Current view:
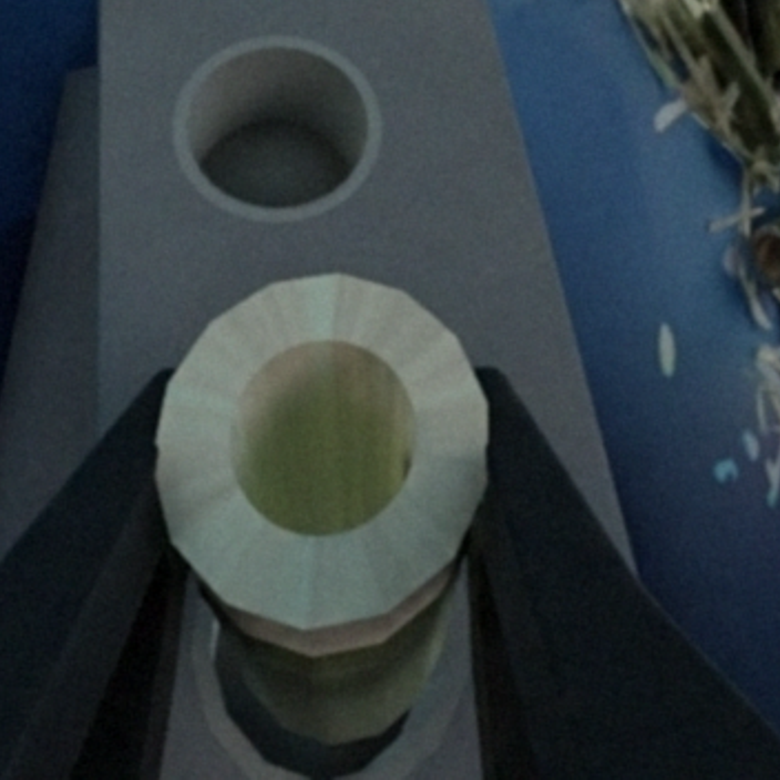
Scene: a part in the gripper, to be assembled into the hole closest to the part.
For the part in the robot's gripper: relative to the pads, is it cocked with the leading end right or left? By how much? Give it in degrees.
0 deg
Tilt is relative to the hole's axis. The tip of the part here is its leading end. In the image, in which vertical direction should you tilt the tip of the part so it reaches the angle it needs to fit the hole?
Up
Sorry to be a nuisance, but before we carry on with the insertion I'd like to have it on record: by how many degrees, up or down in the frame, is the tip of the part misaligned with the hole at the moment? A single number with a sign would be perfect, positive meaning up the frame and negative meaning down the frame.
-5°
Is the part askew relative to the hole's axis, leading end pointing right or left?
Right
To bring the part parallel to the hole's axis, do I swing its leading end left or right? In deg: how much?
6 deg left
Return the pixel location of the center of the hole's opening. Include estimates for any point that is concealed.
(333, 626)
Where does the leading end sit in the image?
(340, 613)
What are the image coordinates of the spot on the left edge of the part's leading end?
(234, 614)
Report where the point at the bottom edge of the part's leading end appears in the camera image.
(335, 745)
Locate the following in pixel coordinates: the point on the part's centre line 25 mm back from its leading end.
(334, 560)
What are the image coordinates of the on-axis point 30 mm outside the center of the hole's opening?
(354, 593)
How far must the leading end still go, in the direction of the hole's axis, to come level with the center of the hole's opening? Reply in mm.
Unclear from nearly end-on: about 3 to 21 mm. A look from the side would settle it.
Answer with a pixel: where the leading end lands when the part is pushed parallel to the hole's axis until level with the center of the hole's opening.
(334, 623)
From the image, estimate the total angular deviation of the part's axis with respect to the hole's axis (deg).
8
